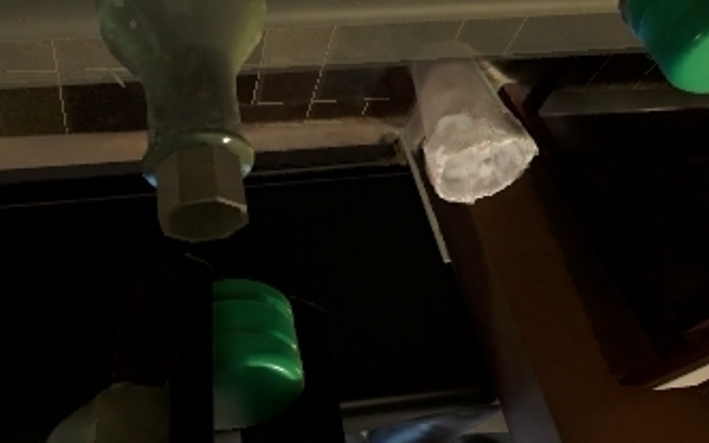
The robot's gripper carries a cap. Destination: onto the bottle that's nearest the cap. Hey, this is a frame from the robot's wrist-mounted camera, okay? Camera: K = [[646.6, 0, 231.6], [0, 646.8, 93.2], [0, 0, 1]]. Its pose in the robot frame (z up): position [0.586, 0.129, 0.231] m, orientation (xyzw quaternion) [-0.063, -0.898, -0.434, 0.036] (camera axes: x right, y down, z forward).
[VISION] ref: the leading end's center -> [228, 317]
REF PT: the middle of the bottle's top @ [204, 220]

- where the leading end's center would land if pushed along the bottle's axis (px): [217, 222]
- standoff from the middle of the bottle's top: 21 mm
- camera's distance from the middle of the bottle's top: 14.6 cm
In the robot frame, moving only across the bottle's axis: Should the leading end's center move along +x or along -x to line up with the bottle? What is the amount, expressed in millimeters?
+x, 3 mm
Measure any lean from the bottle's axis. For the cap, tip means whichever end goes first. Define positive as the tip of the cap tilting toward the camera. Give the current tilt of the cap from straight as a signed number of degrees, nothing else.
-14
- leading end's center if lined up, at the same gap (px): [214, 316]
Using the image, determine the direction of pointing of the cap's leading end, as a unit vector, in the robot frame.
[0.00, 0.24, -0.97]
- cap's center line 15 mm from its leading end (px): [235, 388]
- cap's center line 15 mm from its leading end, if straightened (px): [237, 396]
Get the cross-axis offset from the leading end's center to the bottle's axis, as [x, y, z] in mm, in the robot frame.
[2.6, -1.8, 0.0]
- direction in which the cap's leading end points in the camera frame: [-0.10, -0.61, 0.79]
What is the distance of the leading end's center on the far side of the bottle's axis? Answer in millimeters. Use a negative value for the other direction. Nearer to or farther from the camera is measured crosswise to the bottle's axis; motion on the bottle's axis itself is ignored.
2
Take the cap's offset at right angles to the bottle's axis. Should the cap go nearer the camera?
Yes
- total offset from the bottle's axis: 3 mm
